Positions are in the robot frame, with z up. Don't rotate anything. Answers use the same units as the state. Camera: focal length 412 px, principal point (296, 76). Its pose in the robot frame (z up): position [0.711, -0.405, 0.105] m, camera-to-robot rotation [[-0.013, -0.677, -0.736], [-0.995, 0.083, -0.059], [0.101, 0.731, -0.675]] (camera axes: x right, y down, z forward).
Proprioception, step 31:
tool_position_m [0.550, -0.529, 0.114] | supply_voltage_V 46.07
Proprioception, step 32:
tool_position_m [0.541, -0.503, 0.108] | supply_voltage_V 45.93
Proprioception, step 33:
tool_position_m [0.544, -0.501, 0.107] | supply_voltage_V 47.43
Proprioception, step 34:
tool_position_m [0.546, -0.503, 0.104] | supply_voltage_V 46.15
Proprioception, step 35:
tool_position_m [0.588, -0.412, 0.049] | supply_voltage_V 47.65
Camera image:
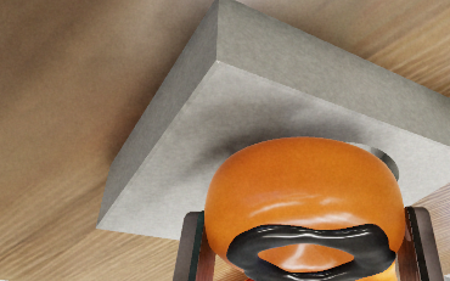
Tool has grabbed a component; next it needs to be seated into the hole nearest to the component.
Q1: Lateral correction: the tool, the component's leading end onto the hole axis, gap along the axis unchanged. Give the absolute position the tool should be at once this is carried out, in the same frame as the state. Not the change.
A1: [0.564, -0.419, 0.049]

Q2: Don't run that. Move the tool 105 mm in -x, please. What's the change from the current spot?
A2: [-0.105, 0.000, 0.000]
